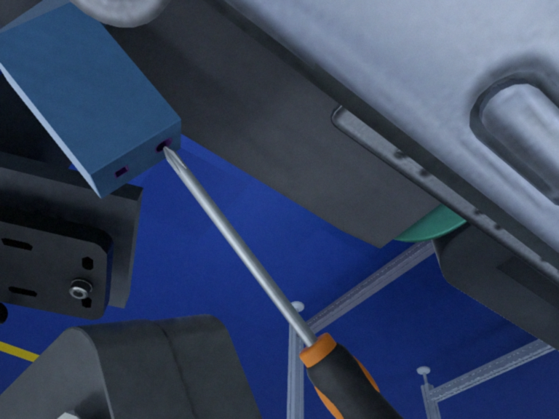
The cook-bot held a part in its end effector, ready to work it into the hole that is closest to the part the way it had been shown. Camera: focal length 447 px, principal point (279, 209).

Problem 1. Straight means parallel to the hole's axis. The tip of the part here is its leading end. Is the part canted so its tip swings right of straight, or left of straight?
Right
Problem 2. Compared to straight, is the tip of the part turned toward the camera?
No
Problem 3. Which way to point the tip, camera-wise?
Toward the camera.
